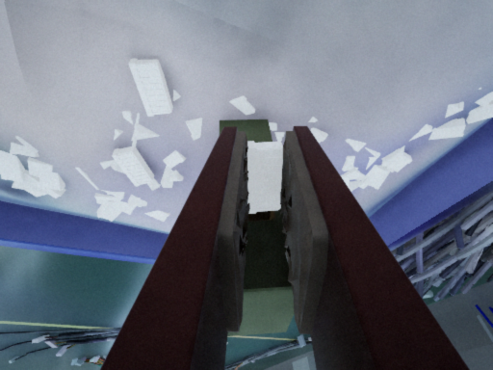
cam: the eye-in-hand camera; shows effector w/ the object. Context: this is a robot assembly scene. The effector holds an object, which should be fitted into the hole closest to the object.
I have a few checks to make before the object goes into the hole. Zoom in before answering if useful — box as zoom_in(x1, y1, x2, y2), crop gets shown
zoom_in(190, 130, 320, 260)
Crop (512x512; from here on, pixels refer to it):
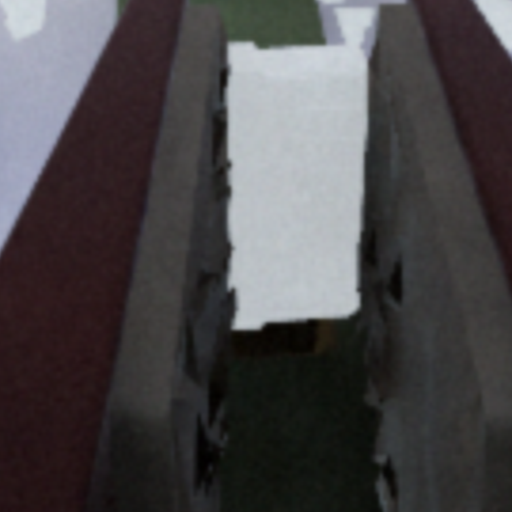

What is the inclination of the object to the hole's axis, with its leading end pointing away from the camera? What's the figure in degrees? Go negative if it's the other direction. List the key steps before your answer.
Leading end at (291, 307)
20 mm back along its center line: (295, 60)
If it were straight, that would be at (313, 103)
The difference has a component of 50.6 px farther from the camera
At about 10.06 px/mm, that's 50.6 / 10.06 = 5.0 mm
Its tail end leans asin(5.0 / 20) = 14° that way, so its leading end points closer to the camera
So: -14

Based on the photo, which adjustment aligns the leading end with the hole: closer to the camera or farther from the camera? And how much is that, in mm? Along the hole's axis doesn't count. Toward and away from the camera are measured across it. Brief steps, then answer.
Leading end at (291, 307), hole at (259, 323)
Gap along the axis ≈ 1.2 mm
Pushed straight in, it lands at (290, 317)
Its miss has a component of 8.7 px farther from the camera
Scale that way ≈ 10.47 px/mm
Offset = 8.7 / 10.47 = 0.8 mm
So: closer, 0.8 mm

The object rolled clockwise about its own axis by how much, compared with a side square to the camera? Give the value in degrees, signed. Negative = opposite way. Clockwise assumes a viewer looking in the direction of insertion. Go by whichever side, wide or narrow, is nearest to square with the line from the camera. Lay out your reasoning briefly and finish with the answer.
Across its leading end, its midline runs from (228, 312) to (354, 303)
Square to the camera, that would run from (228, 306) to (355, 308)
So it's rolled about 9° counterclockwise
So: -9

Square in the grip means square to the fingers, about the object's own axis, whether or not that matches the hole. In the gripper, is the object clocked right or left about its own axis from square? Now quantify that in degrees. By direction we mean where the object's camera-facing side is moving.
right, 7°

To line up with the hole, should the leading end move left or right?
left

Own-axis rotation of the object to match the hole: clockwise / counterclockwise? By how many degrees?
clockwise, 1°

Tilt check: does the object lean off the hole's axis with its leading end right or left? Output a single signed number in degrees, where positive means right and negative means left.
4

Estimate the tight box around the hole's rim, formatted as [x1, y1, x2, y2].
[188, 289, 333, 358]

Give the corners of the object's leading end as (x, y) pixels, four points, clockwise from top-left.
(225, 292), (348, 284), (361, 323), (232, 332)

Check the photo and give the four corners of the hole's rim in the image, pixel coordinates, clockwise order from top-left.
(188, 295), (323, 289), (333, 352), (192, 358)

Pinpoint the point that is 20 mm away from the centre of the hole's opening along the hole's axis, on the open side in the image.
(273, 124)

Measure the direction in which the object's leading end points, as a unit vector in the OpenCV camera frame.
[0.02, 0.85, 0.52]
